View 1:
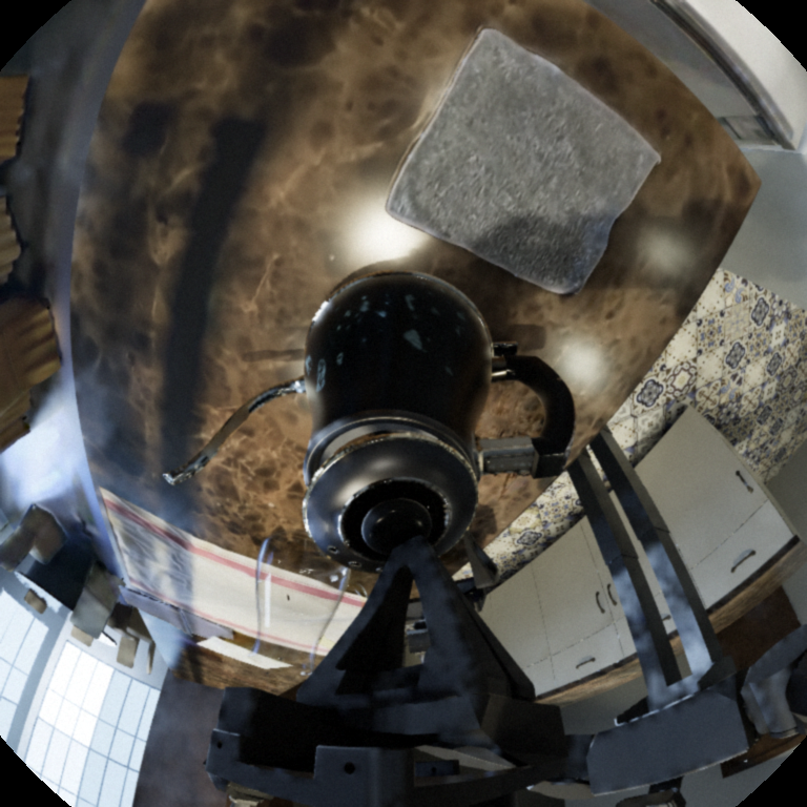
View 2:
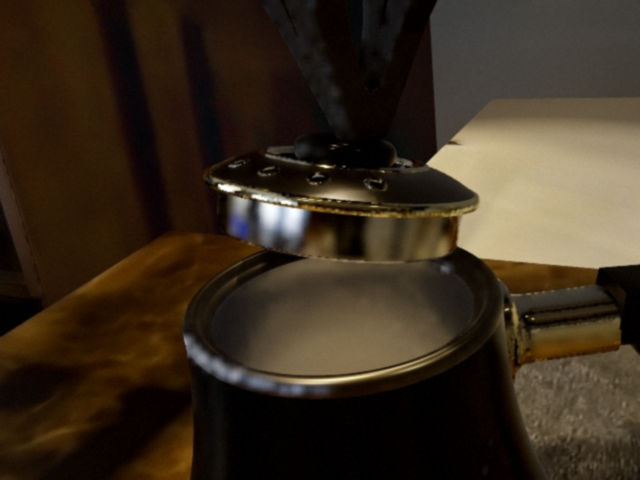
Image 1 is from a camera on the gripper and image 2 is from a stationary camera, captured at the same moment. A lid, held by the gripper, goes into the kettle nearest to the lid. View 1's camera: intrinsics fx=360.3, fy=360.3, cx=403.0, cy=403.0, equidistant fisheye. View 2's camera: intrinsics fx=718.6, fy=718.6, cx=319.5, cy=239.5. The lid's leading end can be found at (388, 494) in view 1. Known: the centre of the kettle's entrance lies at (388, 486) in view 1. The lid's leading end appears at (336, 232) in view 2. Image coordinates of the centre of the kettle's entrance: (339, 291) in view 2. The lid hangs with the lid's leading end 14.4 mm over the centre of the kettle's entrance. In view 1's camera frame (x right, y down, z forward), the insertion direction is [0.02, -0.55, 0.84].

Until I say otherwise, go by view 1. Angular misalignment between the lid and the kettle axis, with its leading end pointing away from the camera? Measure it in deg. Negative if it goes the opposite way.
11.6

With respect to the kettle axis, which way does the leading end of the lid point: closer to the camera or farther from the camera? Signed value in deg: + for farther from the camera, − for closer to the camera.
11.6

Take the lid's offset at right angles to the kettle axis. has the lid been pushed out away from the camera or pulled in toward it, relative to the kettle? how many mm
pulled in toward the camera, 9.6 mm

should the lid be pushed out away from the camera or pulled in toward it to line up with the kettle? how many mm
pushed out away from the camera, 9.6 mm

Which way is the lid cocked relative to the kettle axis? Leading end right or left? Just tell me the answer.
Left

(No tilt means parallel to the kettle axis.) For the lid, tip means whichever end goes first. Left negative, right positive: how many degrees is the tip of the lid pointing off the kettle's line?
-10.9°

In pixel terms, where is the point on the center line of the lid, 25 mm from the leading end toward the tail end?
(397, 529)

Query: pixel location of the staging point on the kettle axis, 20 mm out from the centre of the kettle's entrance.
(386, 516)

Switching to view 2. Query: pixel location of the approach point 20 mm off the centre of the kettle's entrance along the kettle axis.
(332, 227)

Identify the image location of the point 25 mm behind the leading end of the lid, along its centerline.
(345, 147)

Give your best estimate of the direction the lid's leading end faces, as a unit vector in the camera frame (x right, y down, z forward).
[-0.09, 0.97, 0.21]

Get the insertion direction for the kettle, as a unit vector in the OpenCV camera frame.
[0.12, 0.92, 0.39]

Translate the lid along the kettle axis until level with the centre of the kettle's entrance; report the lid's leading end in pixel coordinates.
(341, 276)

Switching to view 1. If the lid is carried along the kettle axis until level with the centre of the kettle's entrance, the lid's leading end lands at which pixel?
(390, 473)

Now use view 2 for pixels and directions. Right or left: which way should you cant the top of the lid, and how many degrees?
Left, 12.1 degrees
